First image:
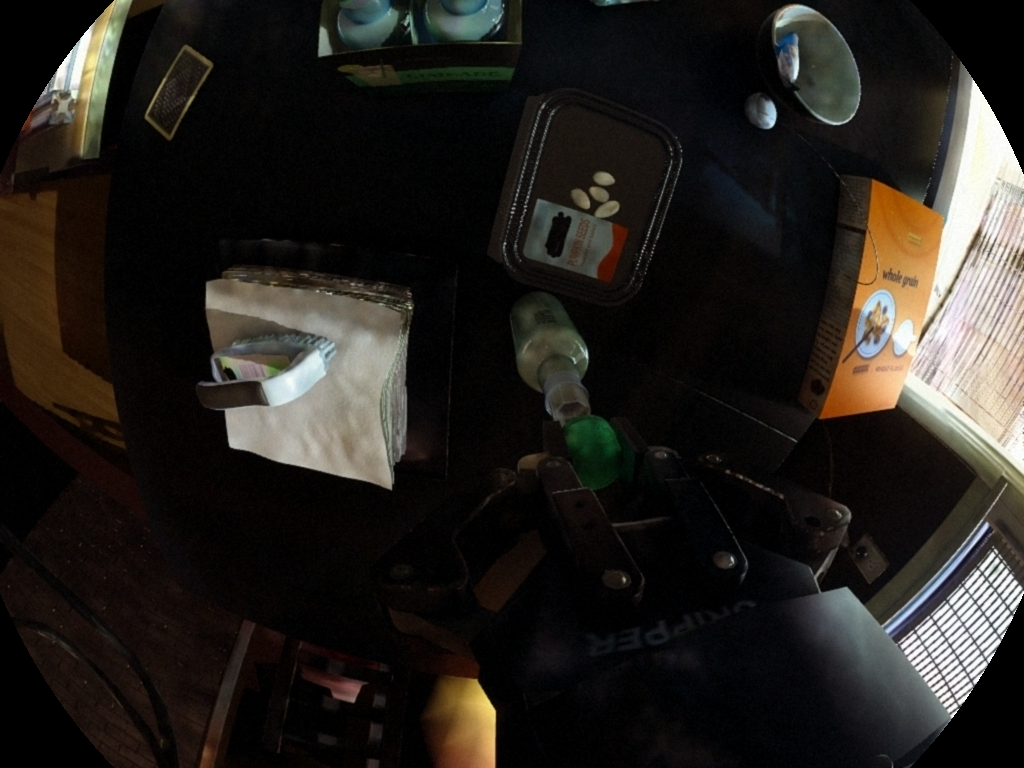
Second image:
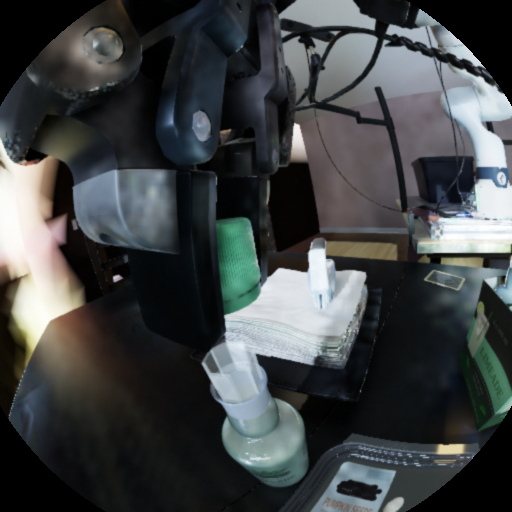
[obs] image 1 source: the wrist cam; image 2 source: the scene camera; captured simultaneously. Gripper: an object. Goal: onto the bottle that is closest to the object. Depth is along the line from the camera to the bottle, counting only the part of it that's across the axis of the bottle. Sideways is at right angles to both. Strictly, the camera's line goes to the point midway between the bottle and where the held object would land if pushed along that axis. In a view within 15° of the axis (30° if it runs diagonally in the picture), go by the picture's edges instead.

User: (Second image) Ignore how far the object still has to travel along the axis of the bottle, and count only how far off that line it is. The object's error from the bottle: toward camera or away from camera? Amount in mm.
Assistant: Toward camera, 4.2 mm.
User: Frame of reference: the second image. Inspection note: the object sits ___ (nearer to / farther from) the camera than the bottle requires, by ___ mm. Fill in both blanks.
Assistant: Nearer to, 4.2 mm
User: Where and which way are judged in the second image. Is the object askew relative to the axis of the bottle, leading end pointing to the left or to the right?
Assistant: Left
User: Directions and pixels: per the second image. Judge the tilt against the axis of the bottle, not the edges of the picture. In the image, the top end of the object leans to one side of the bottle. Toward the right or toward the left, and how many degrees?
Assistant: Toward the right, 3°
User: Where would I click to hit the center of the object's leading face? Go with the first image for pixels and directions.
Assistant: (585,438)
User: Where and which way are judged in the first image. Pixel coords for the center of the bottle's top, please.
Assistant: (572,416)
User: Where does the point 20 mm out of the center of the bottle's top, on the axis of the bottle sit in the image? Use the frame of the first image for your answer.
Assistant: (580,440)
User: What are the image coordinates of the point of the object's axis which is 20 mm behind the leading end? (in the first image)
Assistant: (594,466)
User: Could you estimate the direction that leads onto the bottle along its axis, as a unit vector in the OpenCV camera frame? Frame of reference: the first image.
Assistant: [-0.06, -0.48, 0.87]
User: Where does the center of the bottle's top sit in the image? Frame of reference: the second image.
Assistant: (227,357)
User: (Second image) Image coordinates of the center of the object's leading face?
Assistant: (219,295)
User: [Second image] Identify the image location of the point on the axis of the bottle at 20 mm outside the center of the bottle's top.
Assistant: (210,314)
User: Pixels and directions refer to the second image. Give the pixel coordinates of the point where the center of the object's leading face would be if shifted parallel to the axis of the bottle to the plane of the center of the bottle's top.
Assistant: (242,360)
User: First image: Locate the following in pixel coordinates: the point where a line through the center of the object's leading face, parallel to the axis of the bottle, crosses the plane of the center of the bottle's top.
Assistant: (573,406)
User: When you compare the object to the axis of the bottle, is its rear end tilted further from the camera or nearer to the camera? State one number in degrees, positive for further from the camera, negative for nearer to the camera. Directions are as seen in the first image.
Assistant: -3
